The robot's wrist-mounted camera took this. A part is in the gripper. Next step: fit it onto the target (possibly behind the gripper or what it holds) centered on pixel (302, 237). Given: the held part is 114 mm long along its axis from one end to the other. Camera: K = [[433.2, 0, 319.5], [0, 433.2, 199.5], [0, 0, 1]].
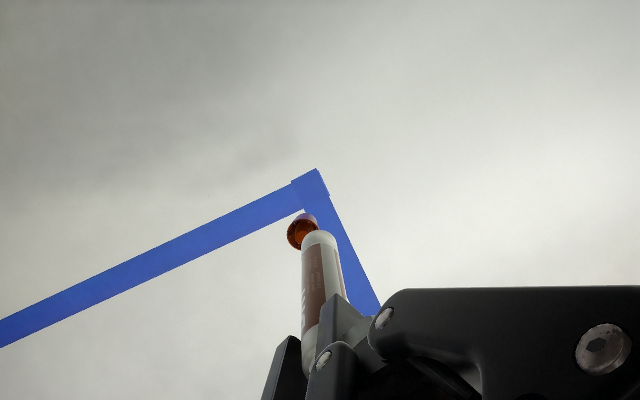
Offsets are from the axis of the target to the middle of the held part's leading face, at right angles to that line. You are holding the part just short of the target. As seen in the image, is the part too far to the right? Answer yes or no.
Yes

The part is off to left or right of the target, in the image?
Right

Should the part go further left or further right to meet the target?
left

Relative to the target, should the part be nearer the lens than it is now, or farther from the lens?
Farther

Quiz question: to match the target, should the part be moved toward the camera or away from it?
Away from it

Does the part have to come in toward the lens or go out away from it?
out

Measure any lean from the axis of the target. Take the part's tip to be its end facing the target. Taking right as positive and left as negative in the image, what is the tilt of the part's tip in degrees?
-4°

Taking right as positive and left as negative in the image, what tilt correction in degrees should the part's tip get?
4°

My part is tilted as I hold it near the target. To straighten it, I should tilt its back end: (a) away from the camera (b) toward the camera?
b

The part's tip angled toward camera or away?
toward

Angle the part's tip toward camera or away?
away
